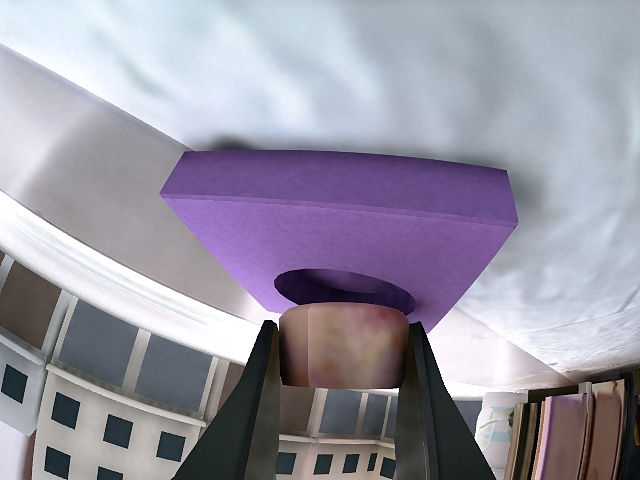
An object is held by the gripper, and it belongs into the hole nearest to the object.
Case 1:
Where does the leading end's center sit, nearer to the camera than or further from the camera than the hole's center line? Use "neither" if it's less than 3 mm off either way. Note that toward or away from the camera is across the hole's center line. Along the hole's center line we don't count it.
Further
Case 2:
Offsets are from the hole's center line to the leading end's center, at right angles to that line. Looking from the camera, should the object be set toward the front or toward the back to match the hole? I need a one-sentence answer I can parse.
It should be set toward the front.
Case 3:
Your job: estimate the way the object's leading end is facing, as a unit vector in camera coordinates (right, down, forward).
[0.05, -0.88, 0.47]
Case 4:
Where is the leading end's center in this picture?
(344, 318)
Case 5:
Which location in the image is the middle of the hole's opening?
(344, 300)
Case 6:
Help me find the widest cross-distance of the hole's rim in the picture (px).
145
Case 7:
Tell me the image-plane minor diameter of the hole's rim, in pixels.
47
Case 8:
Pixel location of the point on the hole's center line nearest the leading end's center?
(341, 311)
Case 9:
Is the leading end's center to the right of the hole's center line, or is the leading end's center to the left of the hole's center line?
Right
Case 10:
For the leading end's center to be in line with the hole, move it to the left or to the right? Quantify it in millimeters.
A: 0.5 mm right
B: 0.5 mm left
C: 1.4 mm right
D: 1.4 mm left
D
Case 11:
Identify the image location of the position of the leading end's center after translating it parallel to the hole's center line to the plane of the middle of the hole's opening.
(346, 307)
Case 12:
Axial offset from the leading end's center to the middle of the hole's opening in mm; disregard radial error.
5.1 mm
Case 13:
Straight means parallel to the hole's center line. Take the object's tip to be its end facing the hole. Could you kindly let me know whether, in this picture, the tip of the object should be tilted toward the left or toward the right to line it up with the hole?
The tip should be tilted toward the right.
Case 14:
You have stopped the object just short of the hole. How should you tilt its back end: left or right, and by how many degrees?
Left, 8°
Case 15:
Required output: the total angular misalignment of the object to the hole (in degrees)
8
